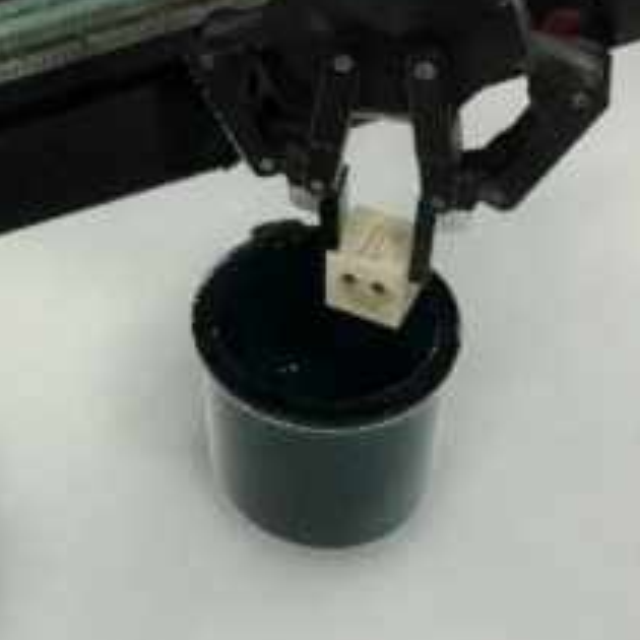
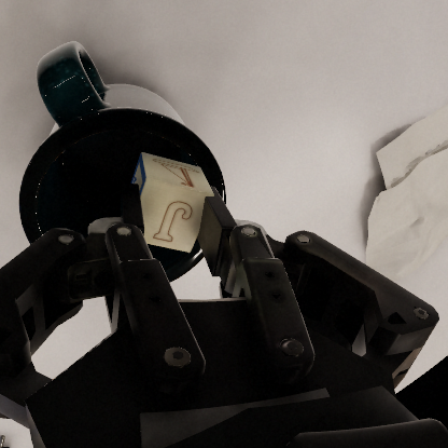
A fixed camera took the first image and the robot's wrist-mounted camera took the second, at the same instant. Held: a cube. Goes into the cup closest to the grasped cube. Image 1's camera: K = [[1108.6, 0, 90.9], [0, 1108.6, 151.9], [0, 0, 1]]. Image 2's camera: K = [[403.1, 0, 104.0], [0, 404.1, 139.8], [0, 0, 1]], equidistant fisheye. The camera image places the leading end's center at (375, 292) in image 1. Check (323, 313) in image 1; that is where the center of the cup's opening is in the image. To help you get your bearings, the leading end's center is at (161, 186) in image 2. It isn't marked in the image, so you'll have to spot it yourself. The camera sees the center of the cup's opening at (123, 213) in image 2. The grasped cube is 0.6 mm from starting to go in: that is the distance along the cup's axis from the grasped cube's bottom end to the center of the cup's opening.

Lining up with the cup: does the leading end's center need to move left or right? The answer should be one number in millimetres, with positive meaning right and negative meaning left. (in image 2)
-20.3

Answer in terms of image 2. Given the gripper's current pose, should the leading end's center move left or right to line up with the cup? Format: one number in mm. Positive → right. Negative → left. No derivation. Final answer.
-20.3

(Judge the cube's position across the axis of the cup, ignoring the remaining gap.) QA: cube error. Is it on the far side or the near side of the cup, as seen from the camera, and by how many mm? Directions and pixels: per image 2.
Near side, 11.0 mm

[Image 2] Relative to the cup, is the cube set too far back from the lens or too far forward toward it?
Too far forward toward the lens, 11.0 mm.

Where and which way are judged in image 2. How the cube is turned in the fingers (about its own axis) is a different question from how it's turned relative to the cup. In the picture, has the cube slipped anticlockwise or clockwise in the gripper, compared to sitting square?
clockwise

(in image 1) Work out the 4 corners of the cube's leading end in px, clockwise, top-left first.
(354, 257), (425, 280), (397, 330), (324, 304)

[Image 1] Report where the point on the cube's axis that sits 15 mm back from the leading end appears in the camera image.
(376, 265)

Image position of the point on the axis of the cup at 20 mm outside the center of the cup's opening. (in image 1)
(324, 276)

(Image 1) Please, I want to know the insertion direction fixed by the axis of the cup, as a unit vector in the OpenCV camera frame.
[0.12, 0.78, 0.62]

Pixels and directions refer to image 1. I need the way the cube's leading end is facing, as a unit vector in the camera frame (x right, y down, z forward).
[0.13, 0.77, 0.62]

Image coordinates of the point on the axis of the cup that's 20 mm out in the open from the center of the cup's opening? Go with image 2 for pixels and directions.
(124, 235)

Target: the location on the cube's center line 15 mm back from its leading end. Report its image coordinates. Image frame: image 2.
(165, 201)

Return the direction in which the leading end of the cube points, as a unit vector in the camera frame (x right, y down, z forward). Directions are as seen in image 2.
[0.02, -0.32, 0.95]

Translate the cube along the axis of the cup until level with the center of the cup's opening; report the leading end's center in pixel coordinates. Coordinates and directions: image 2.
(161, 186)

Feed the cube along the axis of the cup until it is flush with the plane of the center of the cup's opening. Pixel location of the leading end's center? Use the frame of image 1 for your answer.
(375, 293)

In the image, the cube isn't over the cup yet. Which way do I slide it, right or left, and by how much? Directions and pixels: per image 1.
Left, 19.3 mm

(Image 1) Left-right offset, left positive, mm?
-19.3 mm
